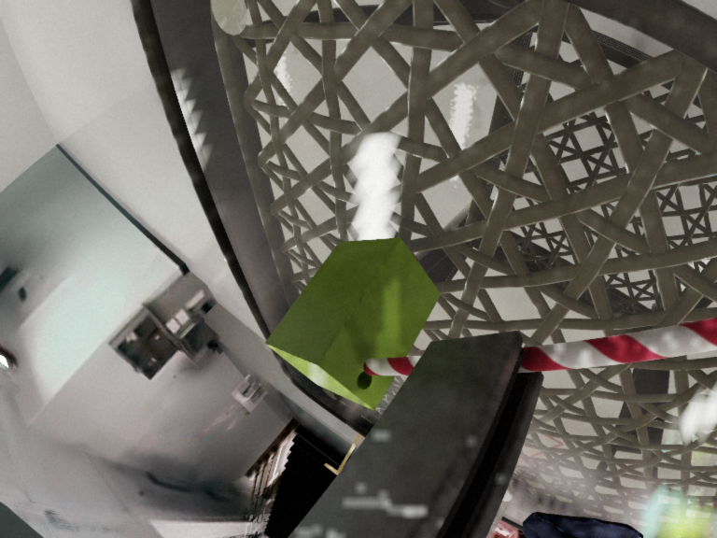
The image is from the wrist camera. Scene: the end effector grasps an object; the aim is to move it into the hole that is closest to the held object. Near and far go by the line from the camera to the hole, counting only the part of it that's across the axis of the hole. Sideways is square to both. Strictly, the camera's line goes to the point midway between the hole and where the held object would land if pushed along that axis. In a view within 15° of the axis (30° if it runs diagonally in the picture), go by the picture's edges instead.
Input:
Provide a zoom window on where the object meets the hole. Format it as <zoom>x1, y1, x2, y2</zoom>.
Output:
<zoom>320, 310, 420, 410</zoom>
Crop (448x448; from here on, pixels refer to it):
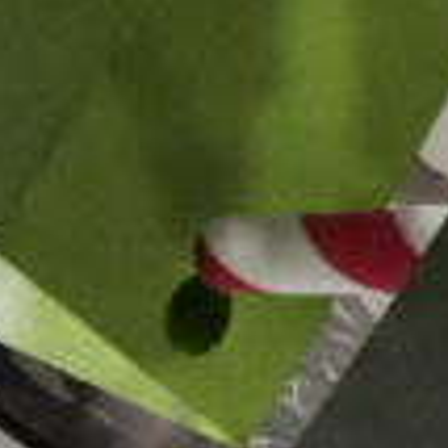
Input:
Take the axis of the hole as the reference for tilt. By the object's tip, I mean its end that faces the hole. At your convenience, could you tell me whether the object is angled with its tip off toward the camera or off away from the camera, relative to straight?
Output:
Away
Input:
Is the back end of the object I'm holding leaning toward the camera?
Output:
Yes.
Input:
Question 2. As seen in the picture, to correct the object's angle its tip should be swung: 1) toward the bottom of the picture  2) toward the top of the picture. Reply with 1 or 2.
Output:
2
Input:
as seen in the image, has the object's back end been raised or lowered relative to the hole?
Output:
it's been raised.
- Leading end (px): [224, 254]
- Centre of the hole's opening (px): [199, 314]
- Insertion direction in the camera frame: [-0.64, -0.01, 0.77]
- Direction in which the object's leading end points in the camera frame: [-0.59, 0.21, 0.78]
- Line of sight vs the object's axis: 38°
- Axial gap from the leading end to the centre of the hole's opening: 1.7 mm
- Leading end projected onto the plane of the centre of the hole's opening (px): [211, 250]
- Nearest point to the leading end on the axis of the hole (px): [212, 319]
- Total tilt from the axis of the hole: 13°
